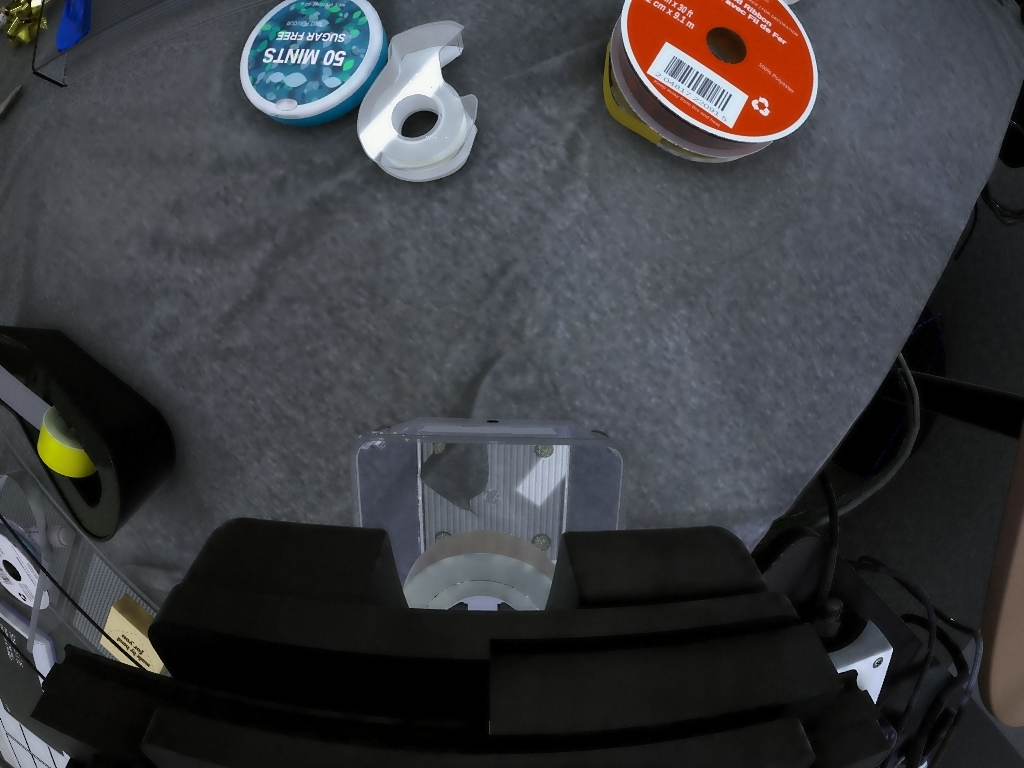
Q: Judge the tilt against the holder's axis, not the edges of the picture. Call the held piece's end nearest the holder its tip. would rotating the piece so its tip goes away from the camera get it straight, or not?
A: no
